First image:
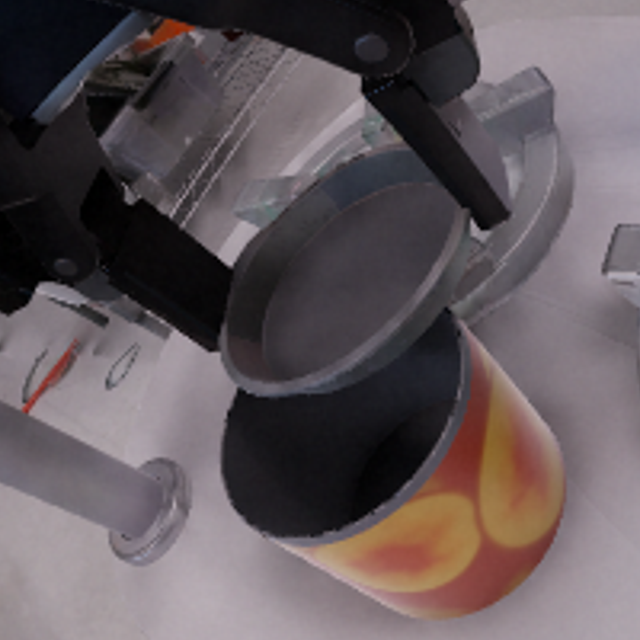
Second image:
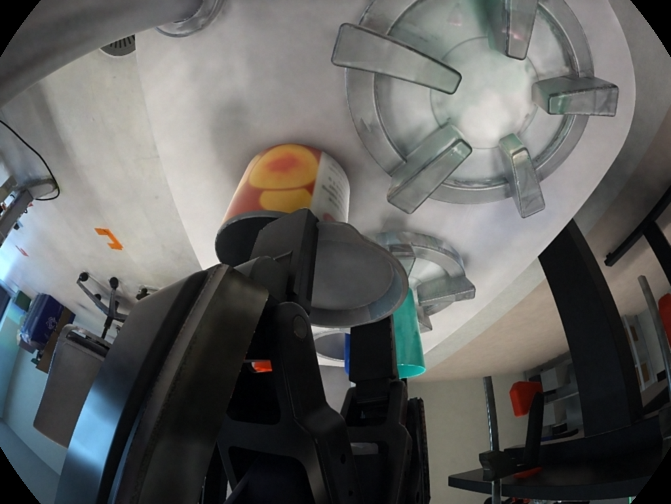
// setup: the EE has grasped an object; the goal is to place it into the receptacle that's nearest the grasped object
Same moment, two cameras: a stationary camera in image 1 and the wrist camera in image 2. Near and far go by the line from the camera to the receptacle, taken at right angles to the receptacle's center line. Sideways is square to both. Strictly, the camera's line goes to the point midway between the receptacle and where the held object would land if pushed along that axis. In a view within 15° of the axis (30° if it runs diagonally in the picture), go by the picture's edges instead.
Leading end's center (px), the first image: (358, 281)
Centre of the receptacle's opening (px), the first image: (329, 400)
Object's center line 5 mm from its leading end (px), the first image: (343, 267)
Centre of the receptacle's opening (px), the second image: (277, 263)
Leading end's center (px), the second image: (330, 275)
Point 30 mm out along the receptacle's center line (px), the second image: (264, 322)
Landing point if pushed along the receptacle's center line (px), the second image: (331, 263)
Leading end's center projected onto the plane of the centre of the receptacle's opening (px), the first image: (375, 298)
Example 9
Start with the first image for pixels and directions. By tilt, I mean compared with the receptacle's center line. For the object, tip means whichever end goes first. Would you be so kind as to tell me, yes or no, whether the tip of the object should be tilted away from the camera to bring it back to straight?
Yes
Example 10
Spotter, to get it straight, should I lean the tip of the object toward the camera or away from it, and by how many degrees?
Away from the camera, 4°
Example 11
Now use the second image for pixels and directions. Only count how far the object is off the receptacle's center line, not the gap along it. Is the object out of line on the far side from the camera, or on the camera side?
On the camera side, 7.1 mm.
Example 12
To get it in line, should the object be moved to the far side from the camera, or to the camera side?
To the far side from the camera, 7.1 mm.
